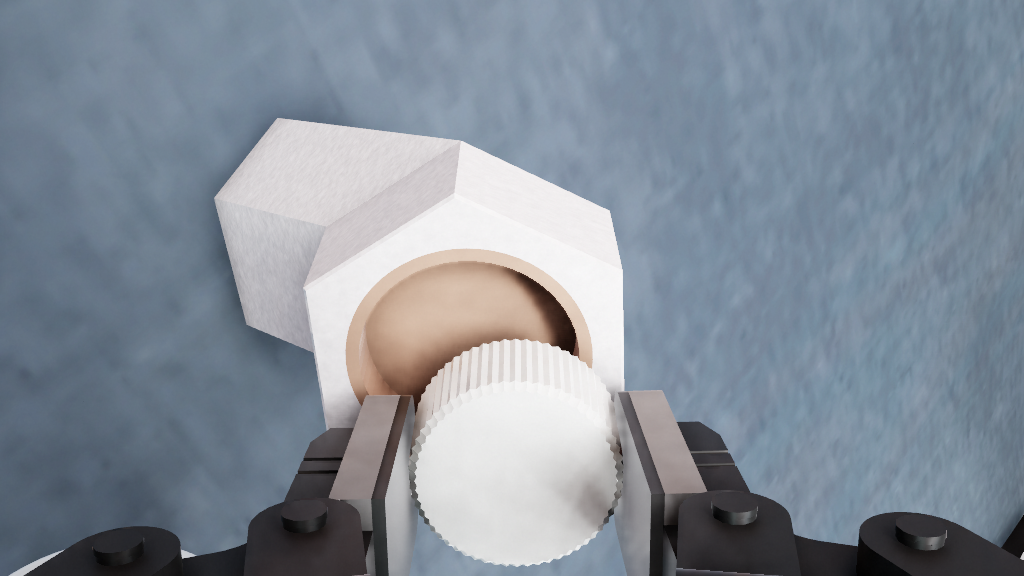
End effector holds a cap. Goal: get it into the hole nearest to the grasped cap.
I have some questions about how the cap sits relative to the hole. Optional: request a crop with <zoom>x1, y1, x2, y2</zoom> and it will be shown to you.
<zoom>280, 60, 760, 540</zoom>
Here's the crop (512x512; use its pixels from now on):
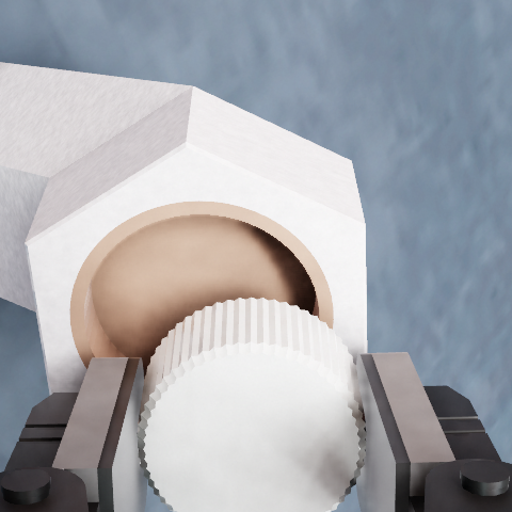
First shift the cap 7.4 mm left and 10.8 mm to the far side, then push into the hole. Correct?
No. That move goes the wrong way. Swing the cap's back end 5° to the far side, pivoting on its leading end. Shift the cap 7.4 mm left and 10.8 mm to the near side. Then slide it straight in.
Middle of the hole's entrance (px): (201, 320)
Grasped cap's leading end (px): (251, 395)
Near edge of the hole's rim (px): (203, 214)
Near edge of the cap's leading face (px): (255, 297)
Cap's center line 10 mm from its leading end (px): (251, 432)
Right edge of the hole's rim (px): (319, 323)
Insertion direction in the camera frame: [0.00, -0.45, 0.89]
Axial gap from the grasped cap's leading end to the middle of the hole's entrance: 2.3 mm
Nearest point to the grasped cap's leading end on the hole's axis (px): (201, 329)
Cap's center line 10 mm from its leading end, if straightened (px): (252, 437)
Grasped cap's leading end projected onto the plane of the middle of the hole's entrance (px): (251, 386)
